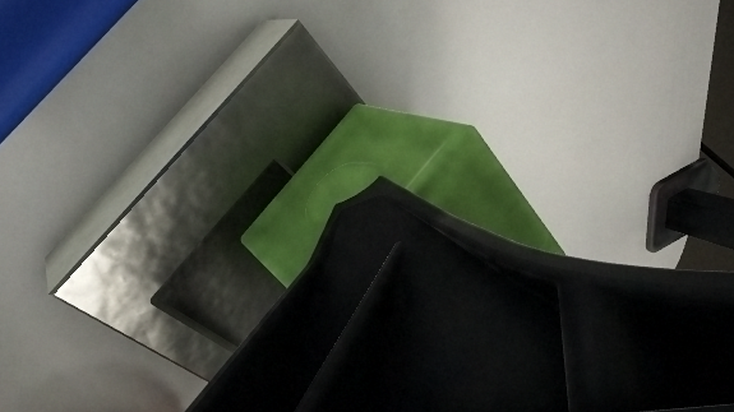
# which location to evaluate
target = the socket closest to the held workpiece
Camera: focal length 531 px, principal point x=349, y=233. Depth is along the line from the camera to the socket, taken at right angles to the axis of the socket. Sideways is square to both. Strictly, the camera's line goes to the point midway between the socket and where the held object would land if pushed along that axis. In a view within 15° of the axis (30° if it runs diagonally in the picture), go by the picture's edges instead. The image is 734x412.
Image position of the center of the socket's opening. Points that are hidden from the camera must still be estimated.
x=277, y=276
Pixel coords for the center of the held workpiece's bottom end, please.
x=352, y=221
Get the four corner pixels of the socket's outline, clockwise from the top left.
x=277, y=154, x=381, y=256, x=277, y=381, x=147, y=301
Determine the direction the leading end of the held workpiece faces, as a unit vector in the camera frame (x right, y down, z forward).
[-0.48, -0.30, 0.83]
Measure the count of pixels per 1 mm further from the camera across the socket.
2.7
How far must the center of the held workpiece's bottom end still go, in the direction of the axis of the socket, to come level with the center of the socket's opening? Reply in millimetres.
4.2 mm
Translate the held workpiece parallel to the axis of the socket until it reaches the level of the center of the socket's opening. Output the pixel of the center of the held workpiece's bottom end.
x=346, y=217
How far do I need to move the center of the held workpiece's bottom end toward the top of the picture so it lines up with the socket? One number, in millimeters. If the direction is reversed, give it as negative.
-28.9
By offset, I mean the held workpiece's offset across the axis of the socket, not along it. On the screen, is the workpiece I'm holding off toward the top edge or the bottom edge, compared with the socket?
top
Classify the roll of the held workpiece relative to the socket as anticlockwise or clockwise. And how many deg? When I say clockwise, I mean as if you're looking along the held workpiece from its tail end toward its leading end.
1 degree anticlockwise
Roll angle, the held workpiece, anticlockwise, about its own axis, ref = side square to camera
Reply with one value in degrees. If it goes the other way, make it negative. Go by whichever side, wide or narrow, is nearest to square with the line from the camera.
-12
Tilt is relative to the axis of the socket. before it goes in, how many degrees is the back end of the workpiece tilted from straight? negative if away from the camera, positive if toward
+2°
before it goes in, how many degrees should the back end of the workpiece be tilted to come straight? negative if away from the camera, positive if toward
-2°
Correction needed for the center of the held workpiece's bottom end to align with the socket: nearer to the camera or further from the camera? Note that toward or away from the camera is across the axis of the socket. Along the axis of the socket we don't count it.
Nearer
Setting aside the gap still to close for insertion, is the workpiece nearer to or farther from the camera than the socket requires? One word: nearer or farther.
farther
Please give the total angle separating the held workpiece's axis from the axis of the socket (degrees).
2
